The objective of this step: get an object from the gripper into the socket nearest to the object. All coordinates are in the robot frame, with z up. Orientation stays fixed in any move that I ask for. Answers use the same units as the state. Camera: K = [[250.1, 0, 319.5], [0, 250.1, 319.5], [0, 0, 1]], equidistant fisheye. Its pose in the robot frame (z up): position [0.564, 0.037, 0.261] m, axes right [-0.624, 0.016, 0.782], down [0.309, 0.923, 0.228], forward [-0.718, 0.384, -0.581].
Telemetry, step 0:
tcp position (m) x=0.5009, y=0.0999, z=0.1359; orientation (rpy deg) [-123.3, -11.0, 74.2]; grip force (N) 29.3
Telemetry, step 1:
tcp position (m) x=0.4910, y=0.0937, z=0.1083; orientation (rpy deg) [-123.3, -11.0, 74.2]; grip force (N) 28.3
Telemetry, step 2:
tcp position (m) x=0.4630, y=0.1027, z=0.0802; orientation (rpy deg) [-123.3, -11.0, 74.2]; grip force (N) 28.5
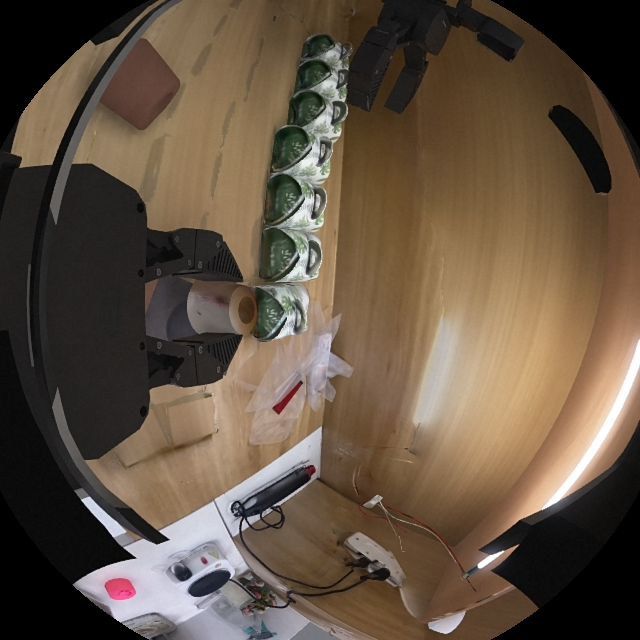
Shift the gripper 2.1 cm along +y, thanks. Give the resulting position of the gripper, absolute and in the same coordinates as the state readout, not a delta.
x=0.4630, y=0.1237, z=0.0802

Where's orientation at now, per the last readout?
[-123.3, -11.0, 74.2]

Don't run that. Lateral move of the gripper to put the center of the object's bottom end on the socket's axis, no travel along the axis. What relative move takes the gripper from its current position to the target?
x=0.0112, y=0.0223, z=0.0000
